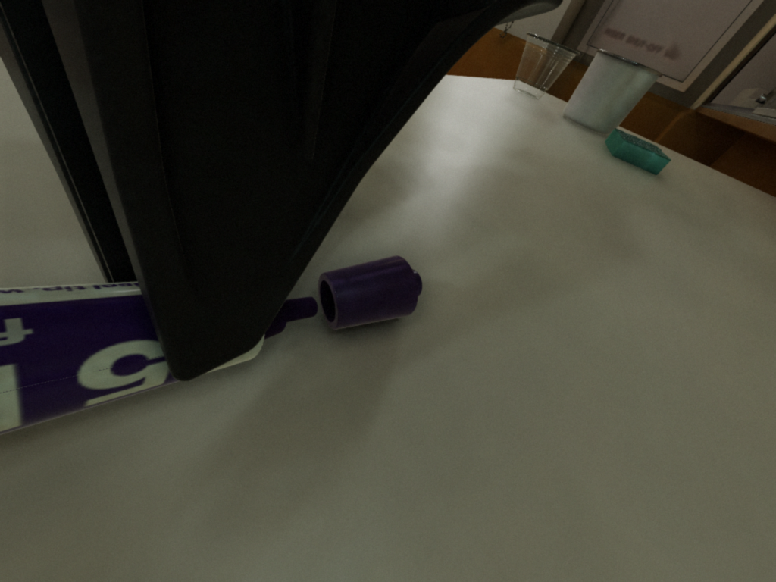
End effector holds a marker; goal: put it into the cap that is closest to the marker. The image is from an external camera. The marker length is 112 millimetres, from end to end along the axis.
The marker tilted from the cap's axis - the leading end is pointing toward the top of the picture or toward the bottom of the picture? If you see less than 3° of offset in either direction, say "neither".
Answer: neither
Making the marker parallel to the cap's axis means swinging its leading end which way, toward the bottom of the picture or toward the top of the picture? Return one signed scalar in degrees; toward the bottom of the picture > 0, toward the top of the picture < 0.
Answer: -2
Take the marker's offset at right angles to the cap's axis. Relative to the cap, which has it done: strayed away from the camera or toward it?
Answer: toward
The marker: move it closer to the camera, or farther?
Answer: Farther
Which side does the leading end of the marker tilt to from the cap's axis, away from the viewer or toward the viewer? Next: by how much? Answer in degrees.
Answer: 26° away
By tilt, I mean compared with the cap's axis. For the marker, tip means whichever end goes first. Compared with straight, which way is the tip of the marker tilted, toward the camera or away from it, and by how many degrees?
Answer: Away from the camera, 26°
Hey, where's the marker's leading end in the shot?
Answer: (317, 305)
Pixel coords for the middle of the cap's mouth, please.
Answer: (327, 301)
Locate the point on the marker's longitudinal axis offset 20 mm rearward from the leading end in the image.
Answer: (237, 319)
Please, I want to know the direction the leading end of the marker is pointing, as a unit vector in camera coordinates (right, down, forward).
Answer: [0.57, -0.09, 0.82]
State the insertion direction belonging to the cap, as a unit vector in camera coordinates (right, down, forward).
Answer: [0.85, -0.18, 0.49]
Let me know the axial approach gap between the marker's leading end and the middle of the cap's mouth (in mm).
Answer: 4
